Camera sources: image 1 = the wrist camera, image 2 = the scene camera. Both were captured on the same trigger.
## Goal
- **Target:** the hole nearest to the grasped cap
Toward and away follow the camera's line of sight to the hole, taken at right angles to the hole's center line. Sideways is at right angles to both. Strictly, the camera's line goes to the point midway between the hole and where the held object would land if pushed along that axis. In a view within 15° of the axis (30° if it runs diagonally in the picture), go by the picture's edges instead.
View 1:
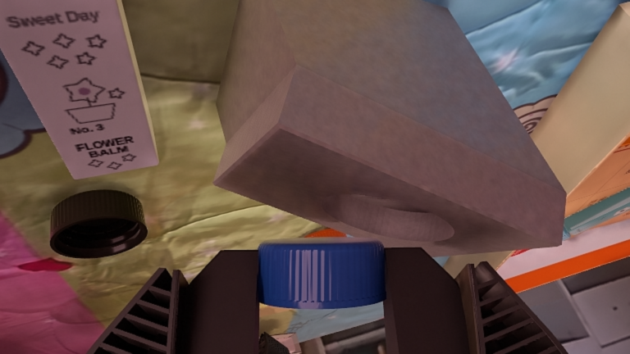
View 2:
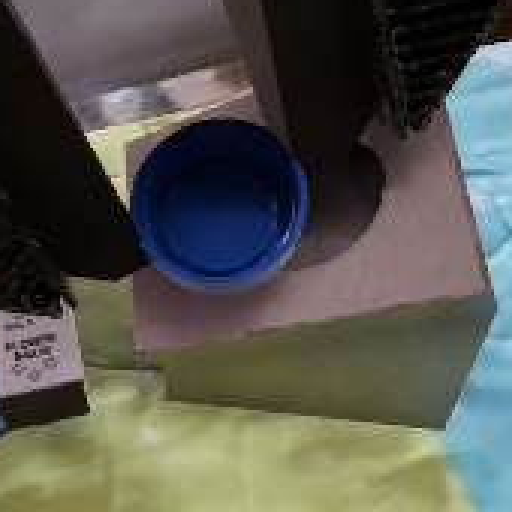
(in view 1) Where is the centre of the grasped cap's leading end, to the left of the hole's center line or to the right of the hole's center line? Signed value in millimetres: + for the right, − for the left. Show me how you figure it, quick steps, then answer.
Leading end at [320, 239], hole at [385, 219]
Gap along the axis ≈ 9.0 mm
Pushed straight in, it lands at [329, 205]
Its miss has a component of 57.8 px to the left
Scale that way ≈ 3.96 px/mm
Offset = 57.8 / 3.96 = 14.6 mm
Answer: -14.6

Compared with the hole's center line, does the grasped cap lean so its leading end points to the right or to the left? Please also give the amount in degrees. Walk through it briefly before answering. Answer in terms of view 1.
Leading end at [320, 239]
10 mm back along its center line: [321, 280]
If it were straight, that would be at [310, 278]
The difference has a component of 10.5 px to the right
At about 4.08 px/mm, that's 10.5 / 4.08 = 2.6 mm
Its back end leans asin(2.6 / 10) = 15° that way, so its leading end points to the left
Answer: 15 degrees left

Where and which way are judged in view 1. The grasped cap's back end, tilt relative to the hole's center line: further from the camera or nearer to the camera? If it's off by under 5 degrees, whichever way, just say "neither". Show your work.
If it were straight, the grasped cap would be seen about 78° from end-on
It's seen about 93° from end-on
Its back end leans 93 - 78 = 15° further from the camera, so its leading end points nearer to the camera
Answer: further

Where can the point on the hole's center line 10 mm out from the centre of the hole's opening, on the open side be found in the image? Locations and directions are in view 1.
[377, 258]

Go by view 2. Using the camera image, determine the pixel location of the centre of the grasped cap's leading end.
[220, 221]

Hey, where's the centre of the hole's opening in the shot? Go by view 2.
[295, 192]

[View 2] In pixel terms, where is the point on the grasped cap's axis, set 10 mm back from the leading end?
[216, 206]

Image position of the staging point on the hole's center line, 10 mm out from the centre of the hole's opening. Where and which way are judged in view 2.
[278, 173]

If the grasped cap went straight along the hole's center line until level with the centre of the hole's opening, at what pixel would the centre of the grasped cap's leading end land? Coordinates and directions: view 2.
[238, 236]
